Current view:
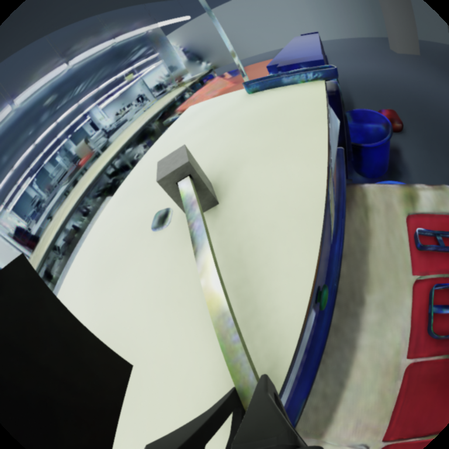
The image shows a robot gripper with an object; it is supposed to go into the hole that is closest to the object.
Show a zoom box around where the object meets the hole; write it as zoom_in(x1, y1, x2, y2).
zoom_in(140, 140, 240, 240)
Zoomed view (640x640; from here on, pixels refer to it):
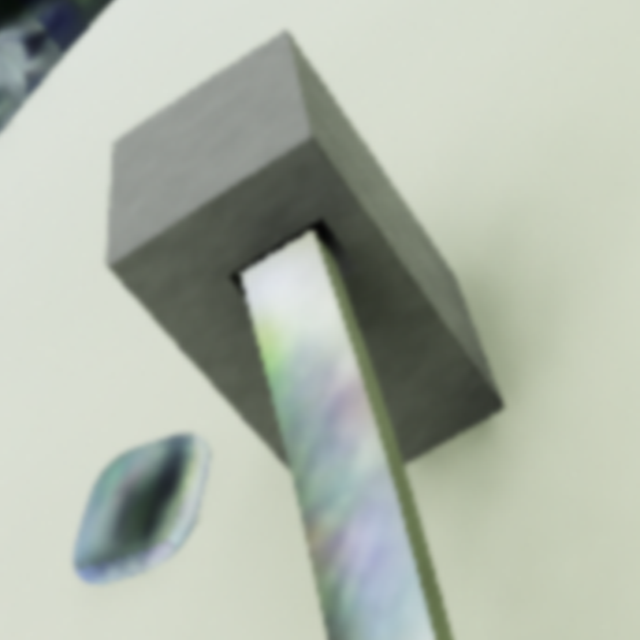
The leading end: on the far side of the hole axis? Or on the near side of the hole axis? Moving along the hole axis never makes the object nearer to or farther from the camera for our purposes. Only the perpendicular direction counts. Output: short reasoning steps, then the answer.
Leading end at (287, 265), hole at (294, 272)
Gap along the axis ≈ 7.3 mm
Pushed straight in, it lands at (284, 245)
Its miss has a component of 28.4 px to the near side
Scale that way ≈ 4.64 px/mm
Offset = 28.4 / 4.64 = 6.1 mm
Answer: Near side
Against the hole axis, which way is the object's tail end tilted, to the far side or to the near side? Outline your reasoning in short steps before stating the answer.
If it were straight, the object would be seen about 31° from end-on
It's seen about 38° from end-on
Its tail end leans 38 - 31 = 7° to the far side, so its leading end points to the near side
Answer: Far side
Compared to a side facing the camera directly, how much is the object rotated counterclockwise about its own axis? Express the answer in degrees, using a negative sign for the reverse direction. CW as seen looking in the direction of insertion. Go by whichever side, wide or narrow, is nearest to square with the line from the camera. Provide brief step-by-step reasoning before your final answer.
Across its leading end, its midline runs from (252, 286) to (323, 244)
Square to the camera, that would run from (247, 278) to (327, 253)
So it's rolled about 17° counterclockwise
Answer: 17
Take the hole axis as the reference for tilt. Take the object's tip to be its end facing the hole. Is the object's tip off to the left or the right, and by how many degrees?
The left, 4°
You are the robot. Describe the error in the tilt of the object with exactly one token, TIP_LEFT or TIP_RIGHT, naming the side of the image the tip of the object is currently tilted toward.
TIP_LEFT
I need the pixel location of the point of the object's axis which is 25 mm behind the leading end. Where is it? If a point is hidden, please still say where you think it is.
(314, 355)
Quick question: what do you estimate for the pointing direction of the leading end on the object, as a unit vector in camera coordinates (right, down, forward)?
[-0.31, -0.73, 0.60]
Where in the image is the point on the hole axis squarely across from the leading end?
(297, 293)
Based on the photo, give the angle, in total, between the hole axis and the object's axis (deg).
8
